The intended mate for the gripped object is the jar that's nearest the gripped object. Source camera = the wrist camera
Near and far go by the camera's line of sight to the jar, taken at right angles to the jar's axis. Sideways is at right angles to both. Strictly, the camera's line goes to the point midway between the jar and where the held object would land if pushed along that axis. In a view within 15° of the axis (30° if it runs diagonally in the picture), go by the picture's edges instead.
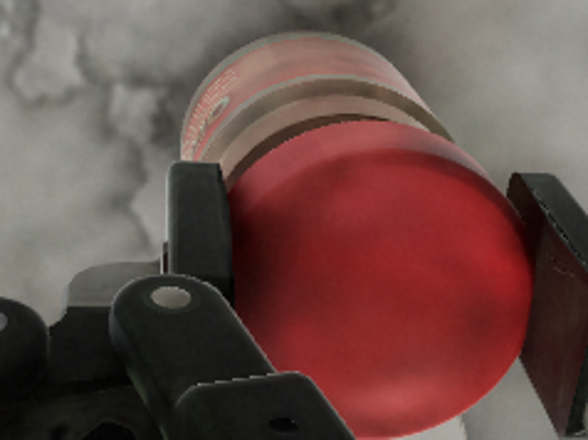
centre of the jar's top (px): (346, 245)
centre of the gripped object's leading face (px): (361, 268)
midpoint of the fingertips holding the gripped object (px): (355, 223)
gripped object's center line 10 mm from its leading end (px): (375, 302)
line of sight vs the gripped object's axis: 29 degrees
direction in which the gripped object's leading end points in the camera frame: [-0.03, -0.39, 0.92]
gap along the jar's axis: 10 mm
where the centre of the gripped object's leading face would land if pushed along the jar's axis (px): (351, 239)
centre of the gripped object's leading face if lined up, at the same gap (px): (355, 273)

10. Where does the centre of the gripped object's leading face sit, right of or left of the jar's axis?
right

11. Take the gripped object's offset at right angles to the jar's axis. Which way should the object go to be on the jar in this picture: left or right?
left

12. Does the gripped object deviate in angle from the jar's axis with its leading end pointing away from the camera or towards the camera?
towards

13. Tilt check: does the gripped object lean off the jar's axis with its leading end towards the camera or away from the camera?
towards
